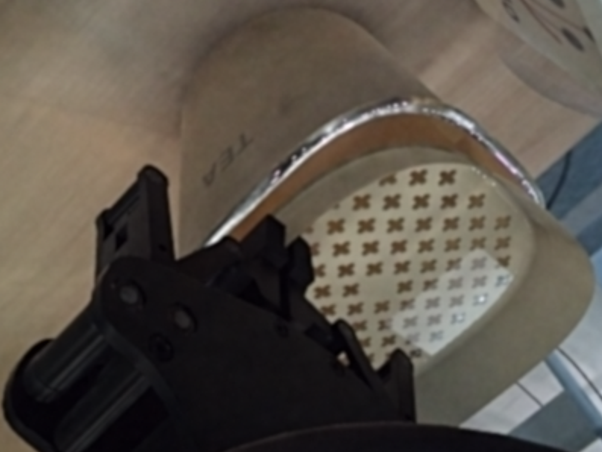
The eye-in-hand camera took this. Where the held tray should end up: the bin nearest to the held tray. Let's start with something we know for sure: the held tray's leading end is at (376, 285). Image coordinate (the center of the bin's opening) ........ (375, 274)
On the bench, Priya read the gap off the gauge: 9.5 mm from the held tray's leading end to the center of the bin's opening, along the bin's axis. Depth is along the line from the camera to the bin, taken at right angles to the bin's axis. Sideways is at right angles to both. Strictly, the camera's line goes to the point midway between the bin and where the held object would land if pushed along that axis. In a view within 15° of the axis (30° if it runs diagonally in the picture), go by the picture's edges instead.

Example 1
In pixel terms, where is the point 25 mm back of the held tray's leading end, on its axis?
(400, 341)

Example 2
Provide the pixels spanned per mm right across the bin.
2.5

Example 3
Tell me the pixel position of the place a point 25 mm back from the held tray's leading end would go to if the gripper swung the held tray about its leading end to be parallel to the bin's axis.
(404, 342)

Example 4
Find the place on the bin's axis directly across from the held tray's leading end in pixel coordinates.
(384, 293)

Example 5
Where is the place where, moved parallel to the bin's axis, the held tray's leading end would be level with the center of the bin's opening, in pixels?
(367, 266)

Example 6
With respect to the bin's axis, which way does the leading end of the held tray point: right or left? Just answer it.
Right

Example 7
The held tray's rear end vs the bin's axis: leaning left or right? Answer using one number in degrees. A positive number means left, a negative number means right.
+3

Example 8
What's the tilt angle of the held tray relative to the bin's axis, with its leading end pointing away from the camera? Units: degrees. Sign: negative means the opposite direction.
+3

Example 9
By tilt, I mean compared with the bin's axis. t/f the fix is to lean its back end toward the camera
false

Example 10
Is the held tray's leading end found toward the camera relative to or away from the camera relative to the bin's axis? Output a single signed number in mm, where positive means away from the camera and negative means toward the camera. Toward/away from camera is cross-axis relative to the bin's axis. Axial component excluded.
-6
